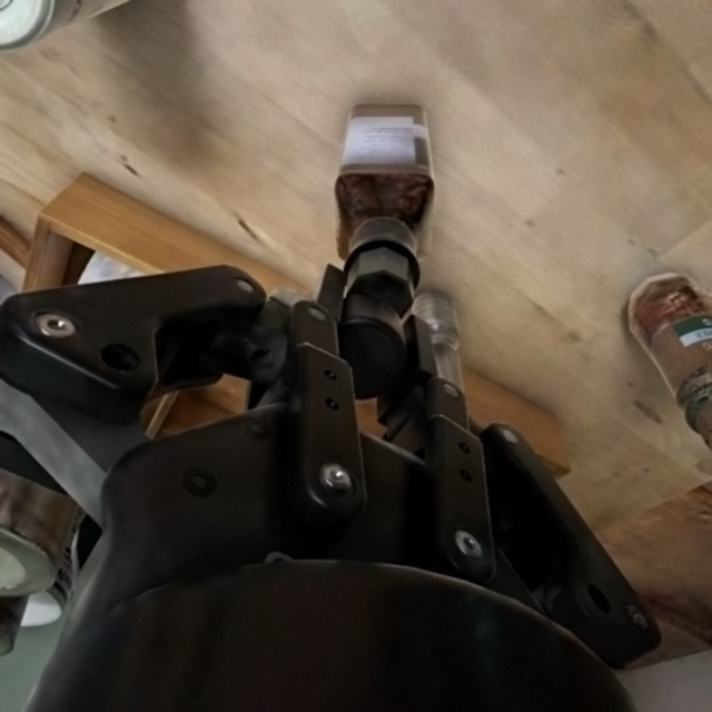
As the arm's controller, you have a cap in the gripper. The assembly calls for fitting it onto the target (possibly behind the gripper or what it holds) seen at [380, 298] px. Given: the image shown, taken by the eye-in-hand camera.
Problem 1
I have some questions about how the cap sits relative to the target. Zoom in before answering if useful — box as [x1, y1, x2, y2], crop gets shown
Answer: [280, 260, 450, 430]
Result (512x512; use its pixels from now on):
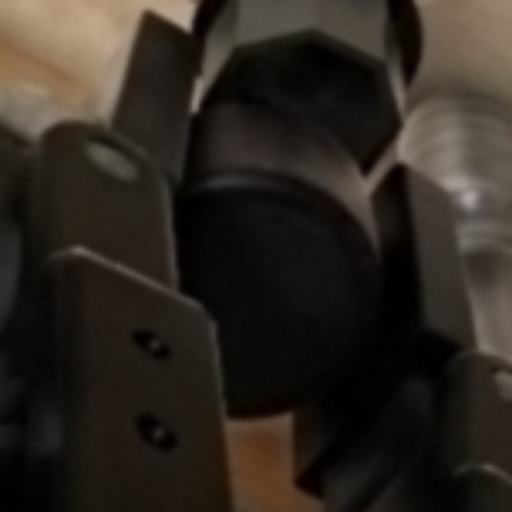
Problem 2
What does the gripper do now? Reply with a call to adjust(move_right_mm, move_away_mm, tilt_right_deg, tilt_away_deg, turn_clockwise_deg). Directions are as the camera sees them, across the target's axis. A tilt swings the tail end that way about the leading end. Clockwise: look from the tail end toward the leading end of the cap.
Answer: adjust(5.6, -5.3, -2, 13, 0)
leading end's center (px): (243, 221)
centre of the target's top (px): (302, 116)
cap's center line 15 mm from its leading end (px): (242, 288)
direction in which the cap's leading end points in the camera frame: [0.01, -0.47, 0.88]
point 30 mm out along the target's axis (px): (295, 299)
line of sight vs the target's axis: 35 deg
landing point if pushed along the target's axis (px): (248, 152)
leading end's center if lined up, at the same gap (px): (299, 184)
